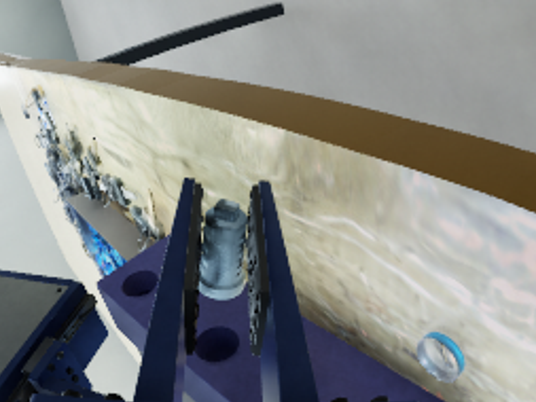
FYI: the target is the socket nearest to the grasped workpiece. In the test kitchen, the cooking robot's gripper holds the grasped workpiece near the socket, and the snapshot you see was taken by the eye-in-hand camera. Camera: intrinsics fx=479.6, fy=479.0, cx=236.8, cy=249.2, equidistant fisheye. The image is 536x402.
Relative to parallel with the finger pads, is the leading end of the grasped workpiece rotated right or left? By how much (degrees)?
2° left
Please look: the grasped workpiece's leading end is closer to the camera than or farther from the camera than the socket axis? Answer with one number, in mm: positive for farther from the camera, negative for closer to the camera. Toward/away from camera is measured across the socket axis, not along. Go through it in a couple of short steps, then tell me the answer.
Leading end at (220, 283), socket at (216, 343)
Gap along the axis ≈ 33.1 mm
Pushed straight in, it lands at (235, 342)
Its miss has a component of 3.2 px closer to the camera
Scale that way ≈ 1.85 px/mm
Offset = 3.2 / 1.85 = 1.7 mm
Answer: -1.7
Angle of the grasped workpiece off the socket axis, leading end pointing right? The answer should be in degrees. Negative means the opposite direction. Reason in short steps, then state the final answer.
Leading end at (220, 283)
30 mm back along its center line: (226, 214)
If it were straight, that would be at (202, 215)
The difference has a component of 23.3 px right
At about 3.13 px/mm, that's 23.3 / 3.13 = 7.4 mm
Its rear end leans asin(7.4 / 30) = 14° that way, so its leading end points left
Answer: -14
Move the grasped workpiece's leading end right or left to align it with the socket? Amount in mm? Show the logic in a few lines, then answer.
Leading end at (220, 283), socket at (216, 343)
Gap along the axis ≈ 33.1 mm
Pushed straight in, it lands at (235, 342)
Its miss has a component of 18.4 px right
Scale that way ≈ 2.46 px/mm
Offset = 18.4 / 2.46 = 7.5 mm
Answer: 7.5 mm left
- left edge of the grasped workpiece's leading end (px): (195, 285)
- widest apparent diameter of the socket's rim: 46 px
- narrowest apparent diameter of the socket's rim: 34 px
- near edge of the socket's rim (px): (221, 361)
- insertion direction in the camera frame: [0.16, 0.77, 0.62]
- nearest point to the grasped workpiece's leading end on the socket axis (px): (199, 285)
